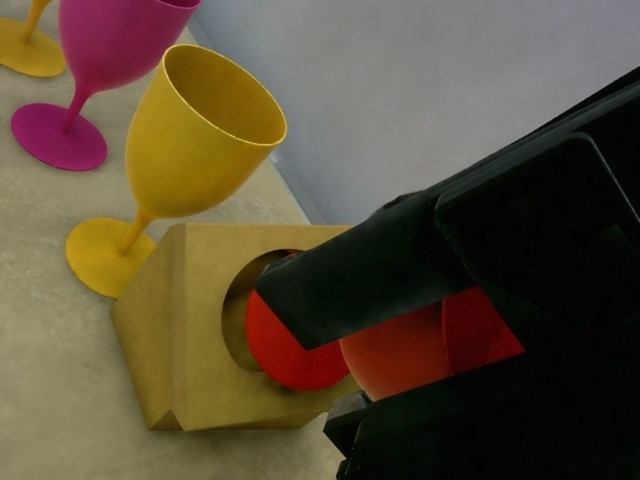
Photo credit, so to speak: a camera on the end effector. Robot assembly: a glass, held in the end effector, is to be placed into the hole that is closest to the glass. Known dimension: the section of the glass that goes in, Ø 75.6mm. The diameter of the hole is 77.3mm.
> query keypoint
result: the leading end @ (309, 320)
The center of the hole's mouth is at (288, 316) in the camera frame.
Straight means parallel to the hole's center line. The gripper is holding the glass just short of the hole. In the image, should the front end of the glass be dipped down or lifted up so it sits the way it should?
up
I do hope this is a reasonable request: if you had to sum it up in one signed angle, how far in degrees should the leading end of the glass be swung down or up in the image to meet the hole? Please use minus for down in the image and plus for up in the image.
+6°
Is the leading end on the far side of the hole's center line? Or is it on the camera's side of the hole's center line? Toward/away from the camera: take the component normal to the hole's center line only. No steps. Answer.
Far side
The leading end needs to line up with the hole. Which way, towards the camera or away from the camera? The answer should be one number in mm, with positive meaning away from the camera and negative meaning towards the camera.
-8
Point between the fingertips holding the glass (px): (478, 290)
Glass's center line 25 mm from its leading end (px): (330, 321)
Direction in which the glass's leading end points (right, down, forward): [-0.43, 0.11, 0.89]
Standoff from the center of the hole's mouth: 13 mm
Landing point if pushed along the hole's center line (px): (301, 317)
